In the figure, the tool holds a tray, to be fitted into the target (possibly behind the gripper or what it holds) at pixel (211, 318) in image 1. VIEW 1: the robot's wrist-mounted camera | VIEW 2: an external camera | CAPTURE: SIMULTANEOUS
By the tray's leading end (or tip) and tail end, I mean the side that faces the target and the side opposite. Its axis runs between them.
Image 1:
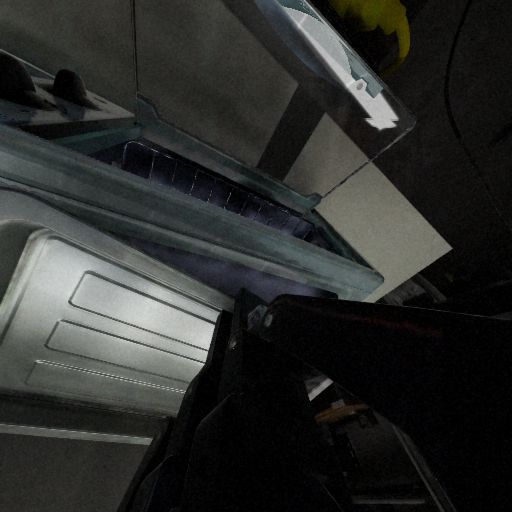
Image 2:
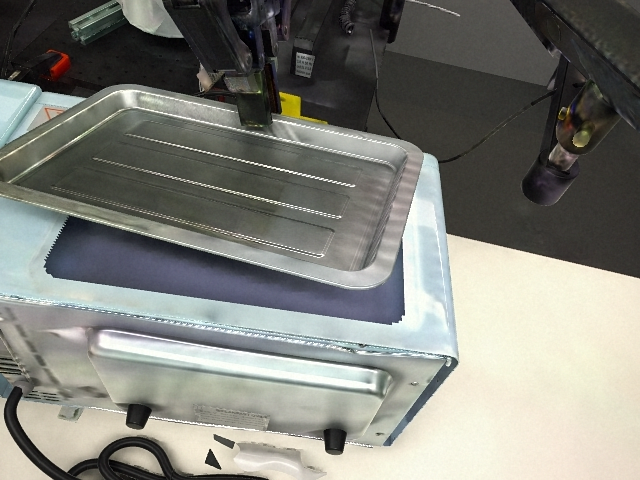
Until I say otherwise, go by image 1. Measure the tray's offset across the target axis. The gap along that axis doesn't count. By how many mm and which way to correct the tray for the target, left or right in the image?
17.5 mm right
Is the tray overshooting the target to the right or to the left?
left
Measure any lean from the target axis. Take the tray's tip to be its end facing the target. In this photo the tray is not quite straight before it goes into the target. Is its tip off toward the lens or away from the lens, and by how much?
Away from the lens, 14°
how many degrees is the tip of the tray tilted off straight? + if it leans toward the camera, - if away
-14°
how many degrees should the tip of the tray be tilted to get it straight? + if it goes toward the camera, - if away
+14°
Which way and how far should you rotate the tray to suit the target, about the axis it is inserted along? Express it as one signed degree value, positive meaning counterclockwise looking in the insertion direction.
+13°
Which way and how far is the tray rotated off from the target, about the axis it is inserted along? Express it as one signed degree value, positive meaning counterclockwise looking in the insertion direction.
-13°
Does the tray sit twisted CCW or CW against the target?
It sits twisted 13° CW.
